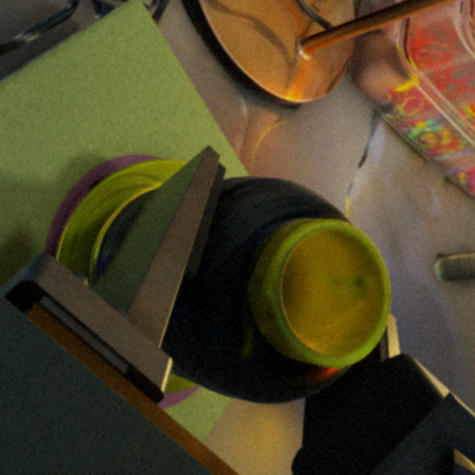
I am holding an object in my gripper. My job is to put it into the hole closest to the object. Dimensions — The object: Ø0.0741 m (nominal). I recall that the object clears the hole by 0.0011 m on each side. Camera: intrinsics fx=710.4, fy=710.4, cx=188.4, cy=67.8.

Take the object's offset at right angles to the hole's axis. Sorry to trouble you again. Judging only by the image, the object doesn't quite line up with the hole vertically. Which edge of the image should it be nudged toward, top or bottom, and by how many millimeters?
Bottom, 1 mm

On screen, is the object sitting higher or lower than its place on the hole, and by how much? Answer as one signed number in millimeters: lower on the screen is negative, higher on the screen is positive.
+1 mm

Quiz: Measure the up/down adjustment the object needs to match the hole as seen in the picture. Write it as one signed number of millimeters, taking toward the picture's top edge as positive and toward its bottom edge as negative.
-1 mm

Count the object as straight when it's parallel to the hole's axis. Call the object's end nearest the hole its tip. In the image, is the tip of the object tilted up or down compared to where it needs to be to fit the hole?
up

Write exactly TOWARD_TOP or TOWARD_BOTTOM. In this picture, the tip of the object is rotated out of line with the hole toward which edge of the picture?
TOWARD_TOP

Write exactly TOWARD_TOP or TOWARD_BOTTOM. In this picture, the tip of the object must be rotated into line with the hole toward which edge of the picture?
TOWARD_BOTTOM

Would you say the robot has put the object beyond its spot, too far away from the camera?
No

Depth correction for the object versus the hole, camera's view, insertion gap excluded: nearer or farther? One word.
farther

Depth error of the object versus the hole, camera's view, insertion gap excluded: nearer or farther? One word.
nearer

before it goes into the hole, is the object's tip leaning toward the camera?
no

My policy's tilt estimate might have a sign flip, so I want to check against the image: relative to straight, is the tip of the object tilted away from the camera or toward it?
The tip is tilted away from the camera.
